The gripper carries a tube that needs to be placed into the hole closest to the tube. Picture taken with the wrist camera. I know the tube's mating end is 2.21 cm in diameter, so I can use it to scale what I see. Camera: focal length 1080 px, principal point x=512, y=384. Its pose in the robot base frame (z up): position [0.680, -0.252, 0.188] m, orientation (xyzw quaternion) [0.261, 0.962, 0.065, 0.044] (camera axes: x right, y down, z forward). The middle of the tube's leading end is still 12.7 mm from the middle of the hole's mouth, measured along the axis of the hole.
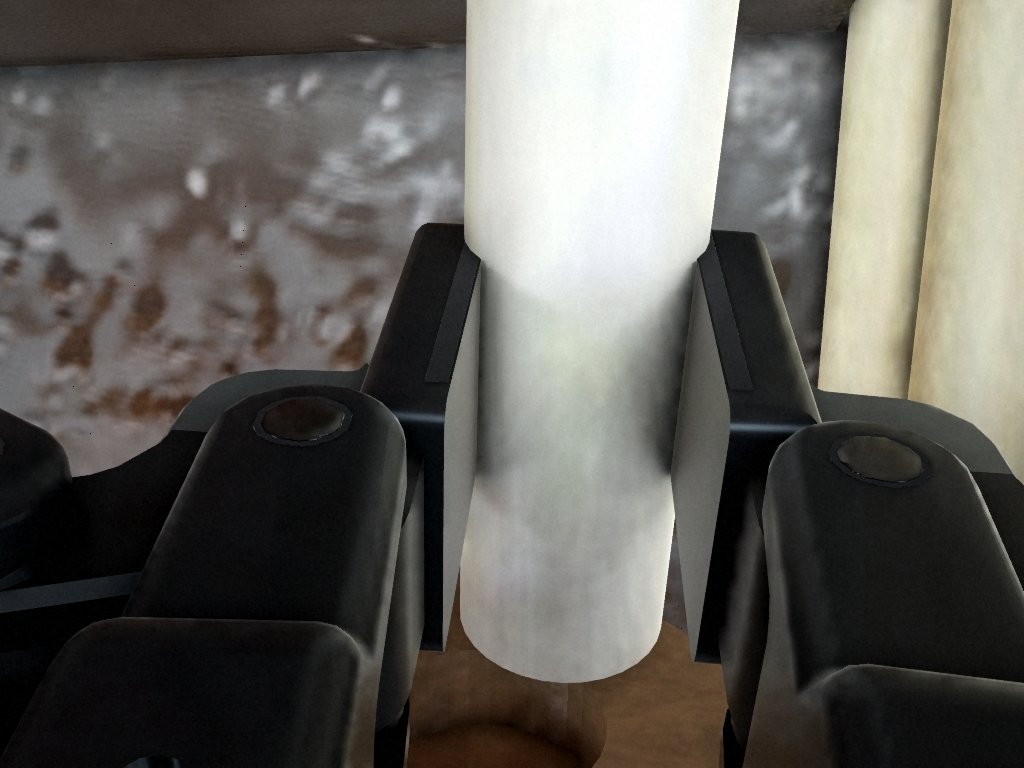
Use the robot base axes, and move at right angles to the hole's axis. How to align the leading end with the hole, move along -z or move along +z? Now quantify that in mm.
+z, 3 mm

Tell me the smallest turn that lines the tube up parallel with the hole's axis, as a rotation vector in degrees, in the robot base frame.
[6, -4, 1]

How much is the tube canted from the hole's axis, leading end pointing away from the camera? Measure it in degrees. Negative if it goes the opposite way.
+7

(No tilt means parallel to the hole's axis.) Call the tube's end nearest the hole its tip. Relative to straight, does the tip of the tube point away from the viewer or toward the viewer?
away

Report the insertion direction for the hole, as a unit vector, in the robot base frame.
[0.53, 0.82, -0.22]

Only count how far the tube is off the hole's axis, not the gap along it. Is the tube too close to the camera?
No.

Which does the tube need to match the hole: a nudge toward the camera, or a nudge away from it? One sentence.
It needs a nudge toward the camera.

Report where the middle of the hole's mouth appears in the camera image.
x=486, y=720

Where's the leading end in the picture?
x=560, y=614

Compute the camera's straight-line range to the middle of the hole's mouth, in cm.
12.8 cm

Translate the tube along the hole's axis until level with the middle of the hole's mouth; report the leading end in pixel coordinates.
x=555, y=709
